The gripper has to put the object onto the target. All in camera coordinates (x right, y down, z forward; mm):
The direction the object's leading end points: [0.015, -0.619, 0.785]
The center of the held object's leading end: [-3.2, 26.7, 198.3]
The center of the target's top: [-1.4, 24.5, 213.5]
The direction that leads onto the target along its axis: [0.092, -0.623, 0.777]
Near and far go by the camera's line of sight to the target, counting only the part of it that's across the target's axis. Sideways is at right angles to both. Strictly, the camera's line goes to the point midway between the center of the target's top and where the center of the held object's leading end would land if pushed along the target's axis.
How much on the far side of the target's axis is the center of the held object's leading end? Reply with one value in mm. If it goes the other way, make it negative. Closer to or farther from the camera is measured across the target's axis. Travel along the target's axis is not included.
-7.7
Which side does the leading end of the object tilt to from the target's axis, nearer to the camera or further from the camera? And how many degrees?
further, 1 degree
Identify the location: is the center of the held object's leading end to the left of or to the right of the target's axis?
left
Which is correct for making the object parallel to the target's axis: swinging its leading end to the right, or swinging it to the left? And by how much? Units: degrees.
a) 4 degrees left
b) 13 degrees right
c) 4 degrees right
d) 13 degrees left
c
